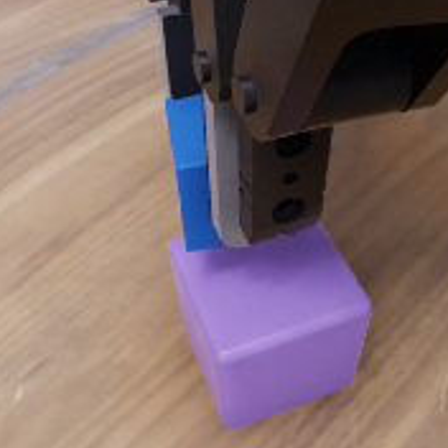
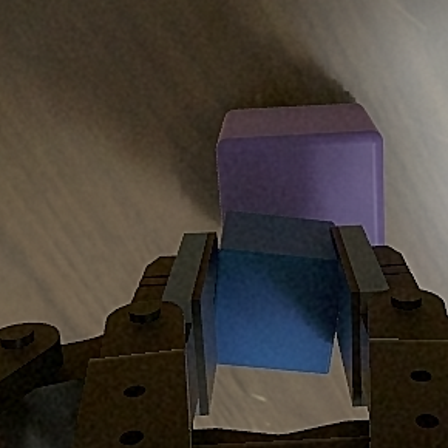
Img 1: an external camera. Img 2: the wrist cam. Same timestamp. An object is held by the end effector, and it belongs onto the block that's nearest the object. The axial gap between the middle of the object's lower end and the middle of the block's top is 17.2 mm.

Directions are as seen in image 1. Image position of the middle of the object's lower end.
x=232, y=206
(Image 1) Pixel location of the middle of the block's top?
x=266, y=269
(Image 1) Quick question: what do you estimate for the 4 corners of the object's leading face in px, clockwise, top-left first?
x=174, y=179, x=272, y=165, x=296, y=236, x=186, y=253
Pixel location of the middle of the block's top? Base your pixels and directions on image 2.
x=303, y=217
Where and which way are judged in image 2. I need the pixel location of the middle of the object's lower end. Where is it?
x=273, y=266
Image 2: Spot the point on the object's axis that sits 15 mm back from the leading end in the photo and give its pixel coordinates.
x=274, y=293
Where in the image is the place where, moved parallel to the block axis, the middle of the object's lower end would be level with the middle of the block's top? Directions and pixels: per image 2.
x=273, y=239
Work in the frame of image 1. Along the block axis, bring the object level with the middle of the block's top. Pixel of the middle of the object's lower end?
x=235, y=254
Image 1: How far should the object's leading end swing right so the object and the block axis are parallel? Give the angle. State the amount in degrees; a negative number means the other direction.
1
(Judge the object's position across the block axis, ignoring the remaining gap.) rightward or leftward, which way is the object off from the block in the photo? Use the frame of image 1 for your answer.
leftward
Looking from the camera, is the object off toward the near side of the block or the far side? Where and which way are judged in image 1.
Far side
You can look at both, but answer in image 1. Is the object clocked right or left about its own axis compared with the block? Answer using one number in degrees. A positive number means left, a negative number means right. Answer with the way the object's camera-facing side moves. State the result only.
10
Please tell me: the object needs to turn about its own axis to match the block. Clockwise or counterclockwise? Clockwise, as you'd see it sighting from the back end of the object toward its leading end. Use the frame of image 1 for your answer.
Counterclockwise
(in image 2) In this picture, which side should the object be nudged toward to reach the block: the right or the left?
It should be nudged toward the right.
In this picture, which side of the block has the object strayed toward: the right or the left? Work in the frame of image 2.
It has strayed toward the left.
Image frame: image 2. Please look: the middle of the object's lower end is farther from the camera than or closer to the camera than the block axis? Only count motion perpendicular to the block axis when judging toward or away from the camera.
Farther
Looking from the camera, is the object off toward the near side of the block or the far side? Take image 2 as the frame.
Far side
